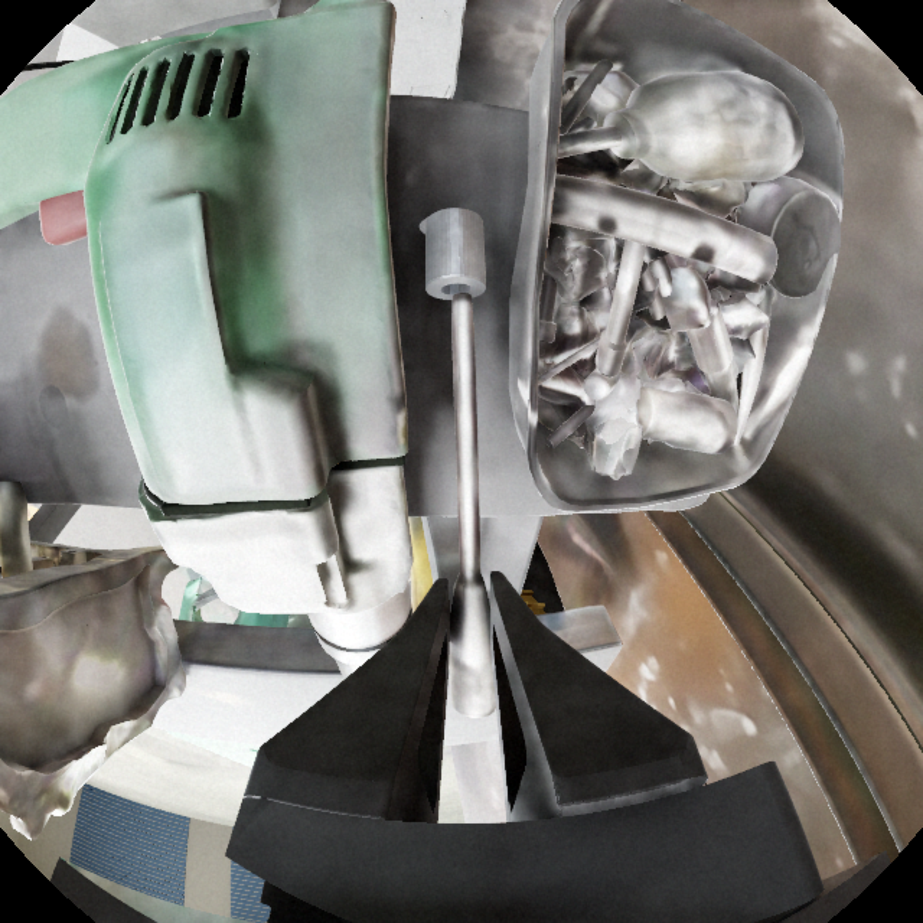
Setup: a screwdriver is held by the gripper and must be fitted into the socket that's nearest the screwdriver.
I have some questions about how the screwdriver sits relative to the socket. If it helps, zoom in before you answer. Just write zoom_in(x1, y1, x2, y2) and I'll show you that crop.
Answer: zoom_in(370, 240, 530, 400)
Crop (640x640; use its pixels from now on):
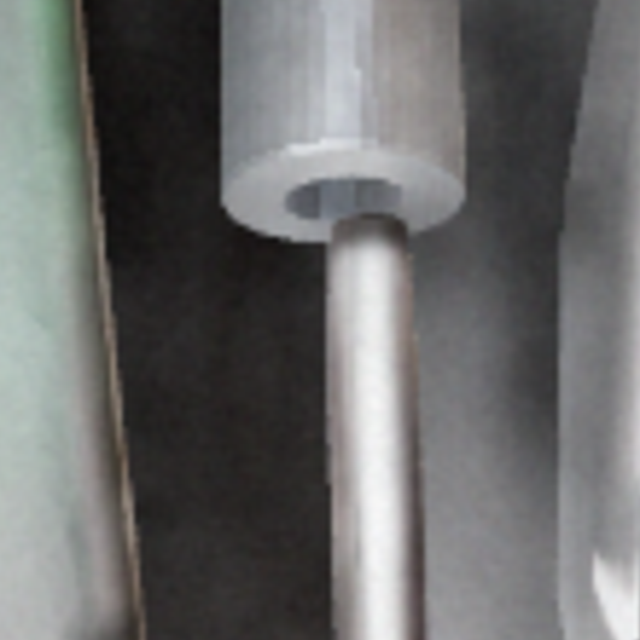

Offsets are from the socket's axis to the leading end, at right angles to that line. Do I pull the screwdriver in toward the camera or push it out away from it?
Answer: Pull it in toward the camera, 1.8 mm.

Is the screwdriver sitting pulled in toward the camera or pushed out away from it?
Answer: Pushed out away from the camera, 1.8 mm.

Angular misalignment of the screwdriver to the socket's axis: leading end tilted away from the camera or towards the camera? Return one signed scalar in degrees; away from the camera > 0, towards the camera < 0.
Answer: -7.6

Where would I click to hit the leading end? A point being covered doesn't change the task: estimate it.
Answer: (368, 218)

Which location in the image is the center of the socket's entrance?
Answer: (343, 199)

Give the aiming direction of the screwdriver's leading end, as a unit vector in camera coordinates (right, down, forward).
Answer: [-0.03, -0.99, -0.15]

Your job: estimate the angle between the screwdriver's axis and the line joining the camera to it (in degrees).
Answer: 74.8°

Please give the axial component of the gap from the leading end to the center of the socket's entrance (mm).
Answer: 0.6 mm

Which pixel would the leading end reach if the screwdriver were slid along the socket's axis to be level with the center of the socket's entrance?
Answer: (368, 209)

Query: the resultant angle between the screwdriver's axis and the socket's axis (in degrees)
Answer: 7.6°
